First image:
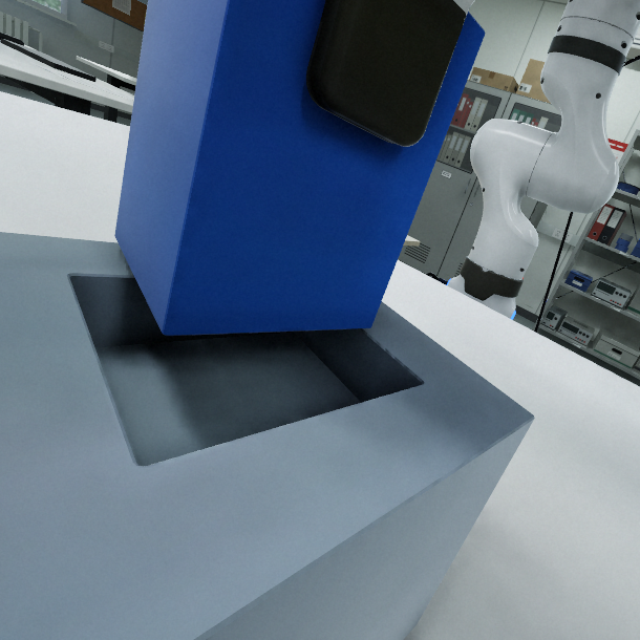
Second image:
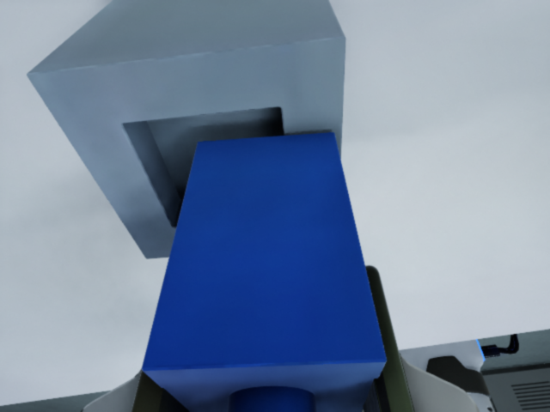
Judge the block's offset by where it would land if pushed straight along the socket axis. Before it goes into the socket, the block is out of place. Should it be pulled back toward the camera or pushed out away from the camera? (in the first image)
Pulled back

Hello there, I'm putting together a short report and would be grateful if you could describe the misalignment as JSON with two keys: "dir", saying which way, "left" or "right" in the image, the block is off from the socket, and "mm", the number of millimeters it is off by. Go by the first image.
{"dir": "left", "mm": 4.7}

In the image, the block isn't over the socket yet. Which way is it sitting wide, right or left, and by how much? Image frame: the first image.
Left, 4.7 mm

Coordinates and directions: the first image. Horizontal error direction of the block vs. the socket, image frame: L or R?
L

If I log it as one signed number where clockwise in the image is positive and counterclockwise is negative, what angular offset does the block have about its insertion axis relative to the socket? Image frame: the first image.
2°
